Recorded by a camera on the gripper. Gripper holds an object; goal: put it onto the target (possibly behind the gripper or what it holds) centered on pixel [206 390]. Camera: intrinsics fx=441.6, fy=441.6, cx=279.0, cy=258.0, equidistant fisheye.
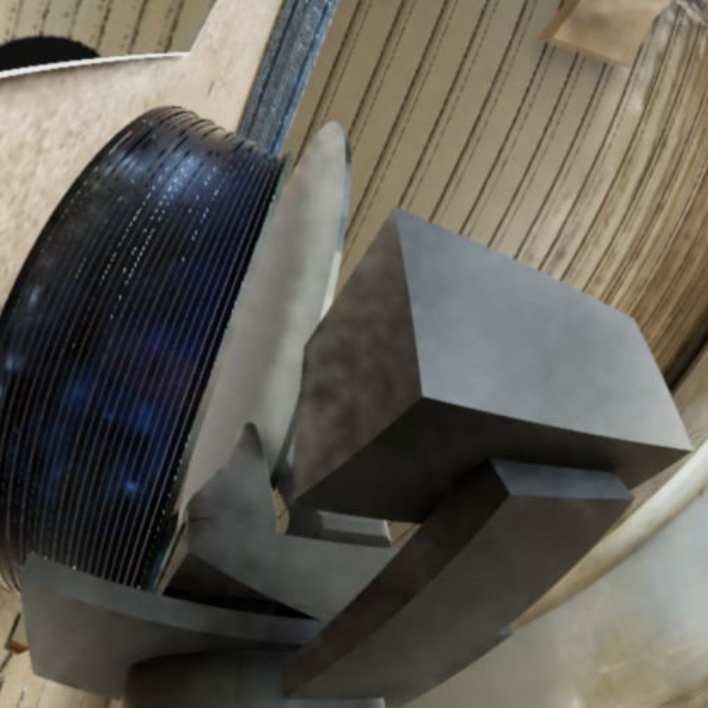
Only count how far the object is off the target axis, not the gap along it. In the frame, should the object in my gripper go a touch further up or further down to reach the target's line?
down
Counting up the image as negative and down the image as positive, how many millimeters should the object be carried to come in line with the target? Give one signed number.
+23 mm
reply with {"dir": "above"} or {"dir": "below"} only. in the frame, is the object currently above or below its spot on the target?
{"dir": "above"}
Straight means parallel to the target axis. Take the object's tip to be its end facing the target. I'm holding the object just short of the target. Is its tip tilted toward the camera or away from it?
Toward the camera.
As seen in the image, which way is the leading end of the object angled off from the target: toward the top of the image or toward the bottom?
bottom
